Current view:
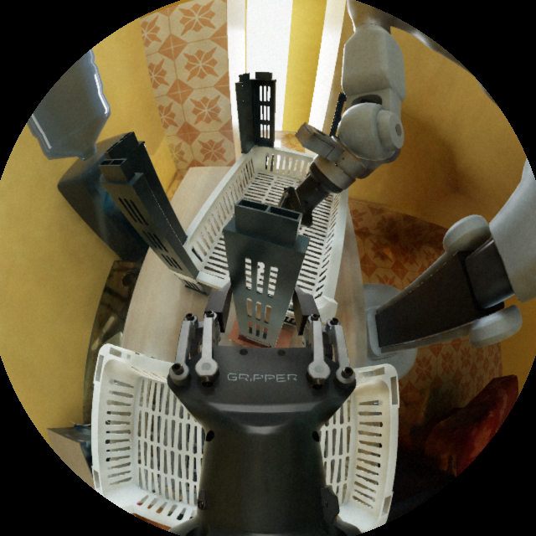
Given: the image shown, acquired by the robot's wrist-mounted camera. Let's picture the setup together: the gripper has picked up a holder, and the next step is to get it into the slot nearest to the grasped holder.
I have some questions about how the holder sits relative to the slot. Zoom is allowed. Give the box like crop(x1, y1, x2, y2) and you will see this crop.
crop(200, 280, 310, 390)
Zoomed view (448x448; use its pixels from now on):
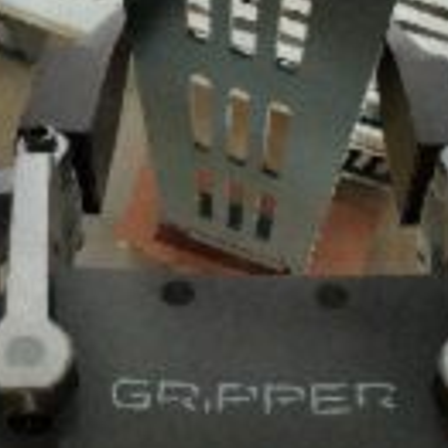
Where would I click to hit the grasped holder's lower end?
(239, 244)
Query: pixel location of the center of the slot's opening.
(227, 244)
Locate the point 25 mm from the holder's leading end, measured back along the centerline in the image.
(240, 223)
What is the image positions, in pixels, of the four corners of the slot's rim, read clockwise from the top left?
(167, 201), (302, 247), (288, 286), (152, 239)
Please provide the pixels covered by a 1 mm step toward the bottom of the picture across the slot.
2.5
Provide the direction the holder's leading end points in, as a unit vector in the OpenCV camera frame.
[-0.06, 0.63, 0.78]
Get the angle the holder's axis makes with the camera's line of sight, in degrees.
18
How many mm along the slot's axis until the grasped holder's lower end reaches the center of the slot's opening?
Unclear when looking along the axis: about 1 to 34 mm. A side view would settle it.
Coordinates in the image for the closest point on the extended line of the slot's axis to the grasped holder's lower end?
(226, 242)
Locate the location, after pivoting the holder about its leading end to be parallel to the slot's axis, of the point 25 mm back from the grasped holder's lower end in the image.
(238, 237)
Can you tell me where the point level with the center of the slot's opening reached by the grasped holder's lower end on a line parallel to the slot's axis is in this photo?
(239, 245)
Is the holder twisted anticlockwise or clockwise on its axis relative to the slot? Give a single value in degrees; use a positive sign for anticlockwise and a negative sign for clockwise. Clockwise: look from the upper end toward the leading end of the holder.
-2
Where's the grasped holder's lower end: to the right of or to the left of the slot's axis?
right
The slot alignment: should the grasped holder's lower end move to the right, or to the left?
left
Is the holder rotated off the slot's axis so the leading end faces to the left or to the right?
left
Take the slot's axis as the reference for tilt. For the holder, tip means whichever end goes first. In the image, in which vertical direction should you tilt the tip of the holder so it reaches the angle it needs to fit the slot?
Up
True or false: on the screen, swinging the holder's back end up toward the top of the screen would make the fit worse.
True
